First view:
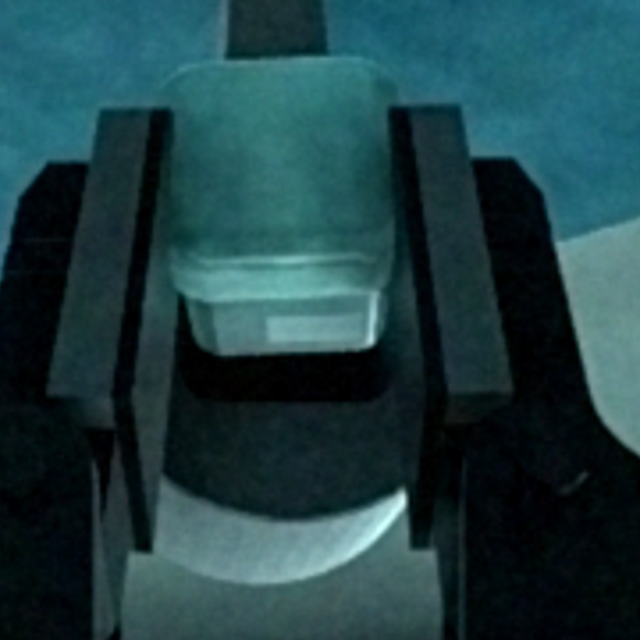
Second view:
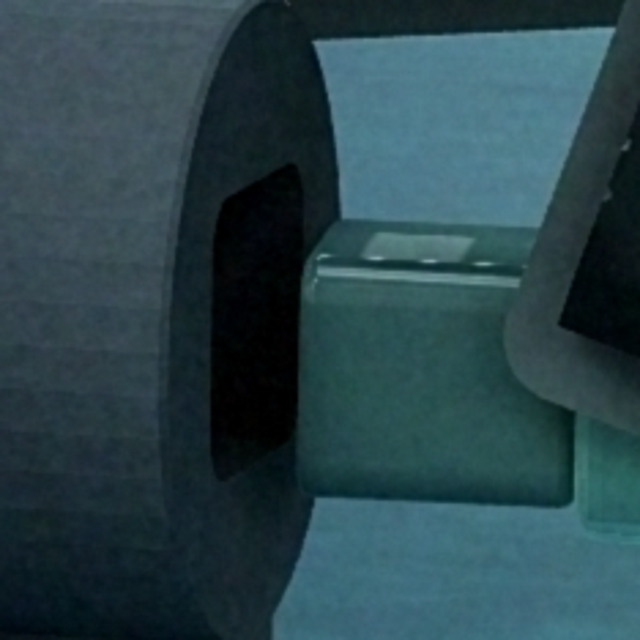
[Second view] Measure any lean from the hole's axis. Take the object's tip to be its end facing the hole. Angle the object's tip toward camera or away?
away
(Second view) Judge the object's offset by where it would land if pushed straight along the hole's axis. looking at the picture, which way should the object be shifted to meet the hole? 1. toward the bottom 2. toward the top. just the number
2
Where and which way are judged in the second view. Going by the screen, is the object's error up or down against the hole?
The error is down on the screen.
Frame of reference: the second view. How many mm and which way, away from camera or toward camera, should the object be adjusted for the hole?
0.8 mm toward the camera.
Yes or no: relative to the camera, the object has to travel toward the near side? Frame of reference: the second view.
Yes
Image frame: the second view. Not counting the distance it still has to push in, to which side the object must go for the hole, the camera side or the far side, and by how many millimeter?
To the camera side, 0.8 mm.
